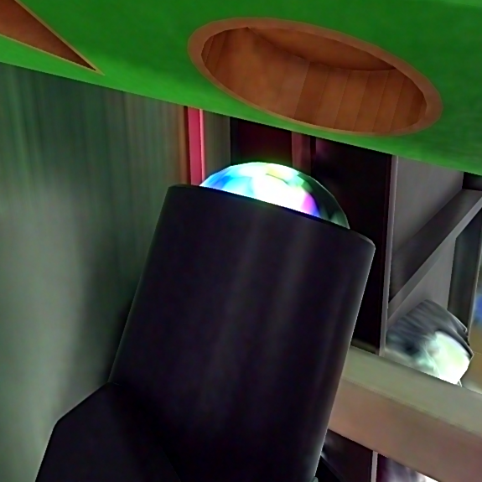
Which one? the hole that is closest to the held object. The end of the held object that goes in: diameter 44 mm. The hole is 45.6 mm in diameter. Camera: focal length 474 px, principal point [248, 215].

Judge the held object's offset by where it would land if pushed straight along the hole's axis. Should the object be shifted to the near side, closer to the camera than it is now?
Yes
